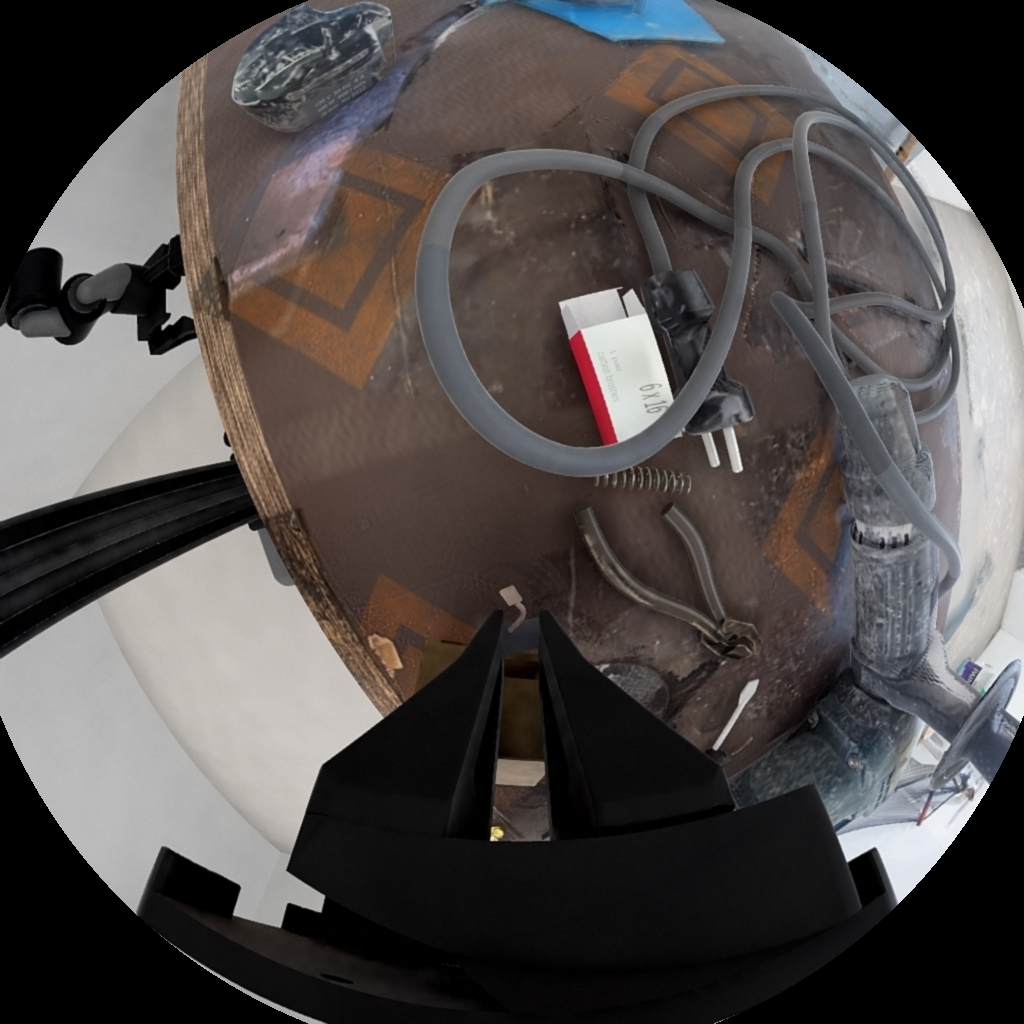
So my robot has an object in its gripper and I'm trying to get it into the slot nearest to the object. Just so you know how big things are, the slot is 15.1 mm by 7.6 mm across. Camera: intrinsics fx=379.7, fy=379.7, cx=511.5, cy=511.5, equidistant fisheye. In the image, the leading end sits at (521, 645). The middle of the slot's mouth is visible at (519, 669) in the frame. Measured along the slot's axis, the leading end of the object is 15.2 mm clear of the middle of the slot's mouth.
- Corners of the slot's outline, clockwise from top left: (498, 657), (541, 661), (541, 680), (496, 676)
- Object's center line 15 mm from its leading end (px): (519, 618)
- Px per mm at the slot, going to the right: 2.9
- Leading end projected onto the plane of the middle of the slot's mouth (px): (514, 669)
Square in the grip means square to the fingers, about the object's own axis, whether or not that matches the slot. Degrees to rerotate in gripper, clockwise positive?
+11.9°
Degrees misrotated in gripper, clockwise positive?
-11.9°
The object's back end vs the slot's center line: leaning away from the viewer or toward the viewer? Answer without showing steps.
Toward
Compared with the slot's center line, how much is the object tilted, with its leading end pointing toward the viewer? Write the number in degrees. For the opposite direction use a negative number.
-5.7
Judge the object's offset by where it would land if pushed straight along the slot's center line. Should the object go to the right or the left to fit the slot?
It should go to the right.
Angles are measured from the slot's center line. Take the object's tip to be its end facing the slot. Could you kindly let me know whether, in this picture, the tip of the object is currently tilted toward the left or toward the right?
The tip is tilted toward the right.
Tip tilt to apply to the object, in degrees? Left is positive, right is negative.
+9.1°
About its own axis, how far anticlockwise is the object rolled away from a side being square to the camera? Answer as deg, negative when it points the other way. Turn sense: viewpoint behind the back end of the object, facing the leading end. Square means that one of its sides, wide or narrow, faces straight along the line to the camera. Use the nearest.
9.5
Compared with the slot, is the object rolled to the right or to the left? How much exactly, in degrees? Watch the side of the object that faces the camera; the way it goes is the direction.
Right, 13.5 degrees
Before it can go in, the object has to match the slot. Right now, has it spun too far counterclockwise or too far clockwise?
counterclockwise
